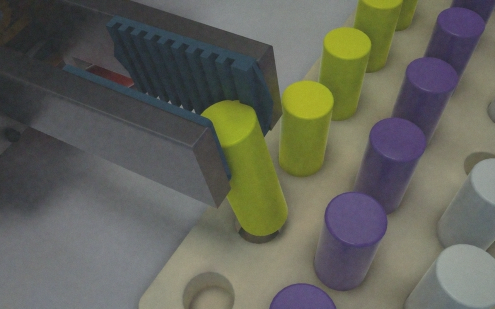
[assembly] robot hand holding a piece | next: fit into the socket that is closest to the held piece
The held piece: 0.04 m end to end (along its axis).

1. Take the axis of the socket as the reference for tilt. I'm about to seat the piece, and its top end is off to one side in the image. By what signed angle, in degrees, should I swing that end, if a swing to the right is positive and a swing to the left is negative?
13°
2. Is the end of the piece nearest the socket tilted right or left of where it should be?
right
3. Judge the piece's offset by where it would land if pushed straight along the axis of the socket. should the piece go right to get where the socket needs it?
no
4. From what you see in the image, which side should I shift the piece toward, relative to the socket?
The left
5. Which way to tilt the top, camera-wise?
Toward the camera.
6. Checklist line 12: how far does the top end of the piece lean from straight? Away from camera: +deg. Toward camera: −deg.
3°
